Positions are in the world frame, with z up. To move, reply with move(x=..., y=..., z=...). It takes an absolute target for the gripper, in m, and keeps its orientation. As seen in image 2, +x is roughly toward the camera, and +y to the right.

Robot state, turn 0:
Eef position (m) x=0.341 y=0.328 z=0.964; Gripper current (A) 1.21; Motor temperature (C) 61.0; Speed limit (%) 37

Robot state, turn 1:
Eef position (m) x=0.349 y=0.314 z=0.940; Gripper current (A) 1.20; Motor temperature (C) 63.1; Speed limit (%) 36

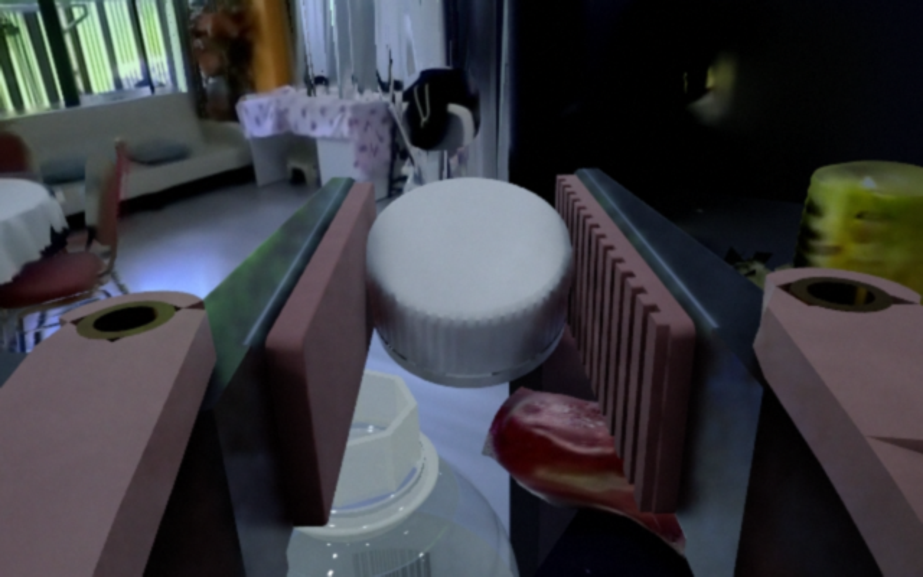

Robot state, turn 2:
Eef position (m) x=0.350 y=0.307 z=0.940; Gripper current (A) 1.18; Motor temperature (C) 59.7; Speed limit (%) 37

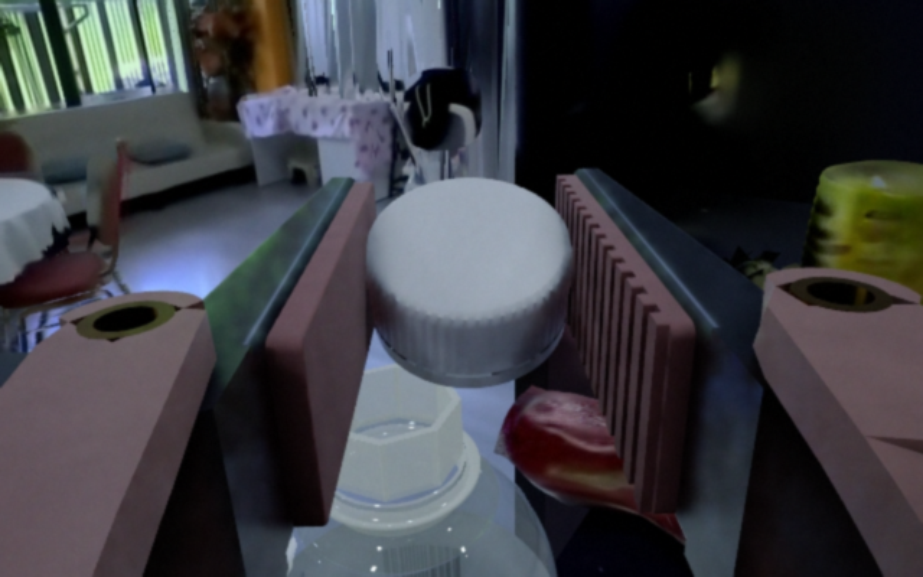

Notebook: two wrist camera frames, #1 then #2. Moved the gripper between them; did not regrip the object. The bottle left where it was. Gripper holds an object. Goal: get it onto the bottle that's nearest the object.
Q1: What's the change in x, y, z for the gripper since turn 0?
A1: x=0.009 y=-0.021 z=-0.024
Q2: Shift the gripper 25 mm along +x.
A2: move(x=0.375, y=0.307, z=0.940)
